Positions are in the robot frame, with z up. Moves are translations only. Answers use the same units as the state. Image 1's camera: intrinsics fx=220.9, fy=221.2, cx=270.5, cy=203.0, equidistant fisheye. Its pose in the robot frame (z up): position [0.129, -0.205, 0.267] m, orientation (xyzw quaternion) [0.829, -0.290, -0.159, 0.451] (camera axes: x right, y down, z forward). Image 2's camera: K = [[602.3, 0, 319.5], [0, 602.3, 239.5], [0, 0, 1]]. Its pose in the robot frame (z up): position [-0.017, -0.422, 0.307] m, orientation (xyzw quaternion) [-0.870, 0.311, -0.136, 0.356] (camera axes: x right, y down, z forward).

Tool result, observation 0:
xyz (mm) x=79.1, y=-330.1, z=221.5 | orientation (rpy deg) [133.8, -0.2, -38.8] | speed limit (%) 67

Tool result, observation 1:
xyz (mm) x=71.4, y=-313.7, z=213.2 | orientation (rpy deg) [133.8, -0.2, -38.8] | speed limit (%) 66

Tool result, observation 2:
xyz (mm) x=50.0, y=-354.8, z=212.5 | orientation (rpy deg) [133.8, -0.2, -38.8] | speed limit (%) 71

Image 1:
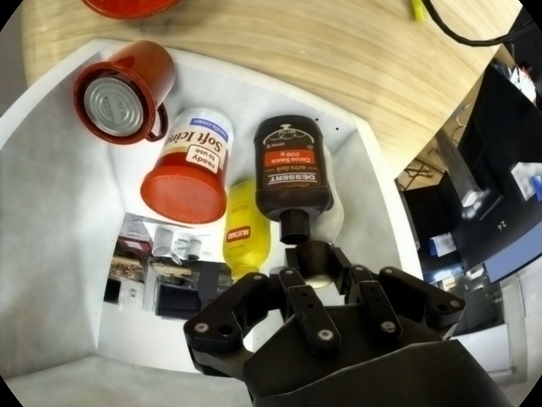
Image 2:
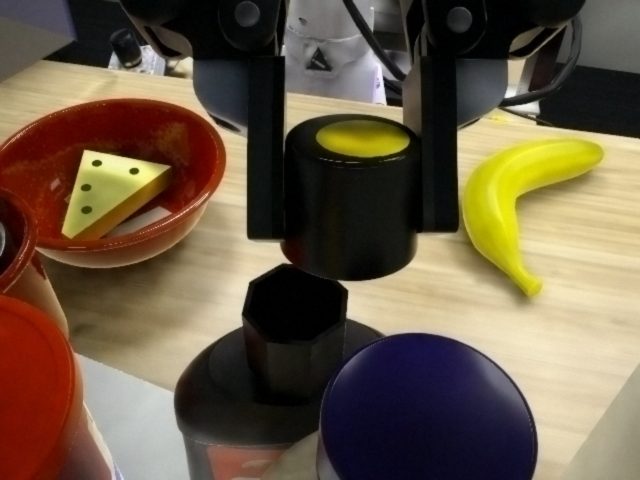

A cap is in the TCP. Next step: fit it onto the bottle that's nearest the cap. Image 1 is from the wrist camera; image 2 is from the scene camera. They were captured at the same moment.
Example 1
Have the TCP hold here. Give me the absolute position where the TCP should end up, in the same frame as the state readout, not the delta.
x=50.0, y=-354.8, z=212.5
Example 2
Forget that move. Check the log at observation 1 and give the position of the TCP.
x=71.4, y=-313.7, z=213.2
